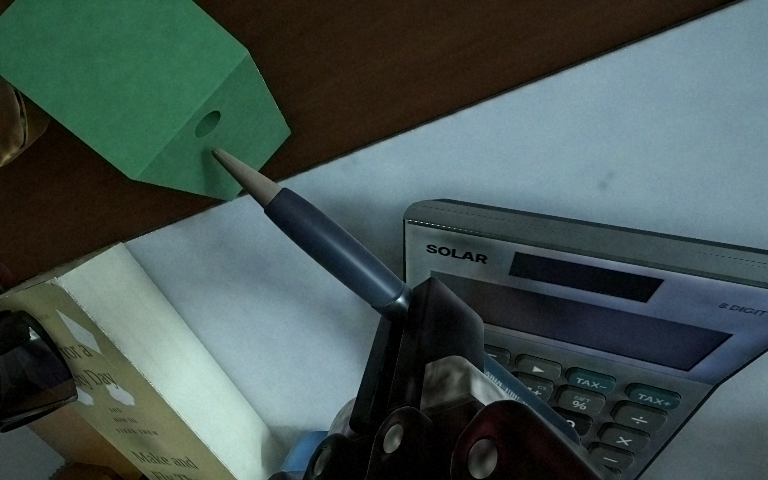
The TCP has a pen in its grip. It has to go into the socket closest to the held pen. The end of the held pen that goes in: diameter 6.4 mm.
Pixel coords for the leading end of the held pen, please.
(212, 148)

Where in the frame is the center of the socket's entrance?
(208, 124)

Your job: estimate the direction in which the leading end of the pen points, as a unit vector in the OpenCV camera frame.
[-0.71, -0.64, -0.29]

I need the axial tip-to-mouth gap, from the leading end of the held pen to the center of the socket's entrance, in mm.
3

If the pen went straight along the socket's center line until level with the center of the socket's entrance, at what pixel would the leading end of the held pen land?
(201, 139)

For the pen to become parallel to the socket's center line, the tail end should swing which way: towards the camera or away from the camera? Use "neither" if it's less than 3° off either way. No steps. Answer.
Towards

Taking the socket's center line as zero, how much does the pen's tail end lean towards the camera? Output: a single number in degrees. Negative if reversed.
-10.3

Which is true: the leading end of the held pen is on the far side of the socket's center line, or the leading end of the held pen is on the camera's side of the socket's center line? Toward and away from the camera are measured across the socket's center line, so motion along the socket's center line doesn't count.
Far side

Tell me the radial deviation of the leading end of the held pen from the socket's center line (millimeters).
4
